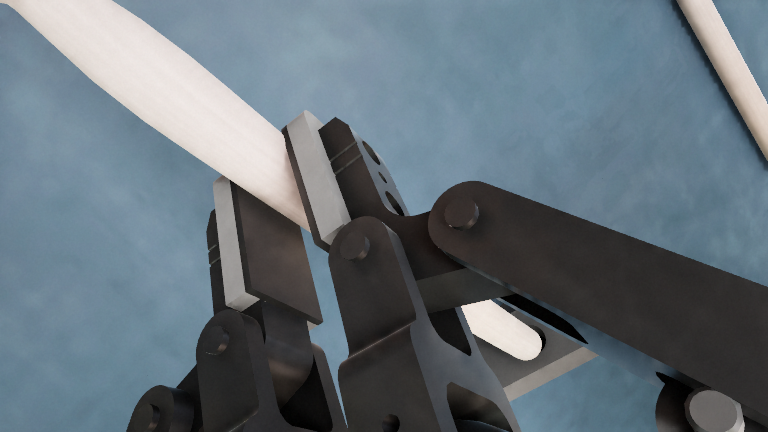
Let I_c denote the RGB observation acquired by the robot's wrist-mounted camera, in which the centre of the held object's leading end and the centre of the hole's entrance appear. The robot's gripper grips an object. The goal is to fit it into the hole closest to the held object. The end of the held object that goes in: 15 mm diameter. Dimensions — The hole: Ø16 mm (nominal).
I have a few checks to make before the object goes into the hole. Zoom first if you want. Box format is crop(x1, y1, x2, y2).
crop(450, 270, 570, 390)
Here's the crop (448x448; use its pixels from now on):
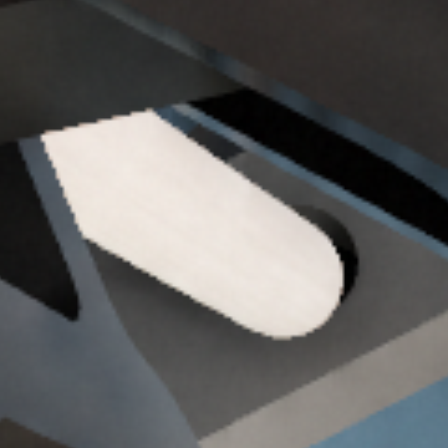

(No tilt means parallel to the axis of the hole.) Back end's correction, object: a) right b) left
a

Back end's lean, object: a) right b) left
b

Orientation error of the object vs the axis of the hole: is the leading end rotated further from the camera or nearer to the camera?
further

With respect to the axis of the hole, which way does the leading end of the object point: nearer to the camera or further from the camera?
further

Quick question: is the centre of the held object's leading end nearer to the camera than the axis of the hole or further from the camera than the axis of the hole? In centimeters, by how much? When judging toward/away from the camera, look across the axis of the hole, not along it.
0.3 cm nearer

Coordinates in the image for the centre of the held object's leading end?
x=290, y=281

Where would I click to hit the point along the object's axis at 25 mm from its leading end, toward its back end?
x=216, y=229

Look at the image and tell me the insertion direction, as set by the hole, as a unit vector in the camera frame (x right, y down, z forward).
[0.43, 0.57, 0.70]

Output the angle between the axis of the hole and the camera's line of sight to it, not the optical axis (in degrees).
26

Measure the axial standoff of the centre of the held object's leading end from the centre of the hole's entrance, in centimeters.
0.2

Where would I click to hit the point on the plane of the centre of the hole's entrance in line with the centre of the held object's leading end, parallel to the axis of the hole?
x=294, y=289
